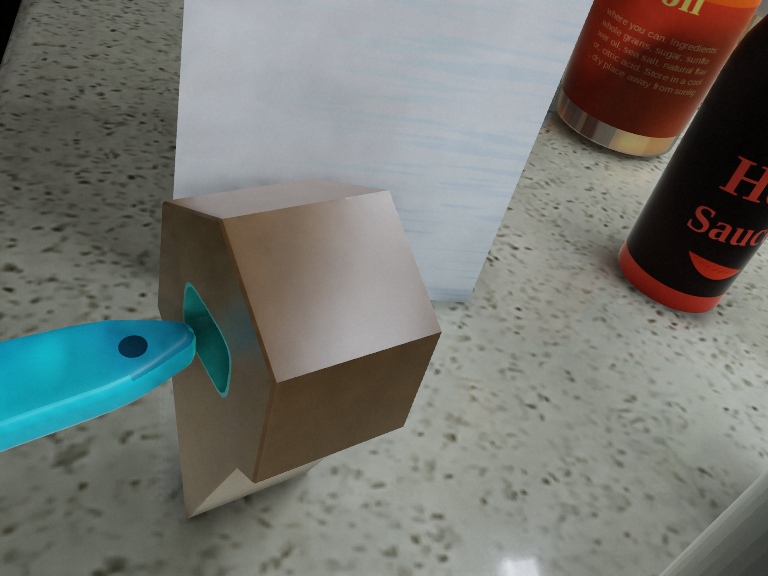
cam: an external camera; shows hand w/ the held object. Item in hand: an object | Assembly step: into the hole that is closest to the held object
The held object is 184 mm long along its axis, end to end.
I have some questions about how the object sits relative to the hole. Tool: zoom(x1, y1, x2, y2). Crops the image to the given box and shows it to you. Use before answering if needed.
zoom(0, 180, 300, 480)
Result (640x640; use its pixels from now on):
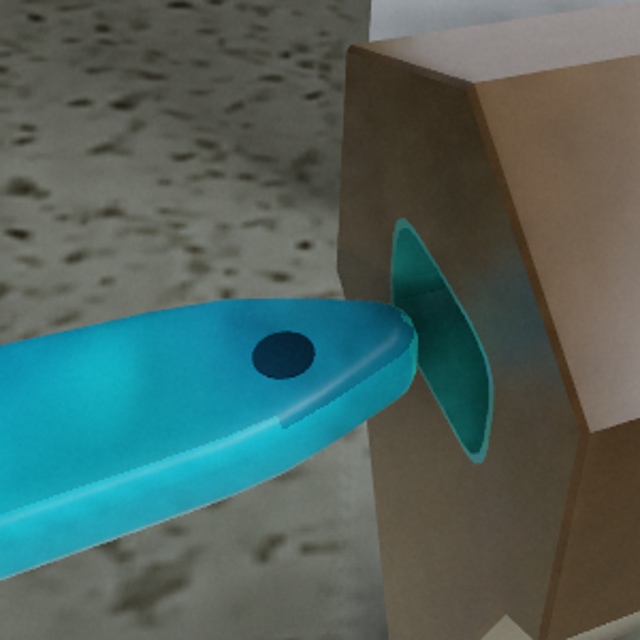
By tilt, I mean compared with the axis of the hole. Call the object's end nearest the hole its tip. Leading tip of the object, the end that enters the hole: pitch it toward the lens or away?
Away
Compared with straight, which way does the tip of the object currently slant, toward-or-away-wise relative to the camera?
Toward the camera
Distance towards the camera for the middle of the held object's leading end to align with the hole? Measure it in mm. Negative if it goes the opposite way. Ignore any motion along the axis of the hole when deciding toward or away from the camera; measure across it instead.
-2.0
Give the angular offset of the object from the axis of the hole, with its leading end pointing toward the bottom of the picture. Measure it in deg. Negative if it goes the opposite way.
-1
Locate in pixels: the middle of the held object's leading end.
(414, 340)
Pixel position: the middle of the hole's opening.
(438, 338)
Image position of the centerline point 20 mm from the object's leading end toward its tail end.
(178, 406)
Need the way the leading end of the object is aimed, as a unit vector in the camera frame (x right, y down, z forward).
[0.83, -0.23, 0.50]
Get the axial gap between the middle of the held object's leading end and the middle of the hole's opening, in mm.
2.8 mm
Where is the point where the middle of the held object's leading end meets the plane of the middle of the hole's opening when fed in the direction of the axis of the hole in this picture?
(444, 332)
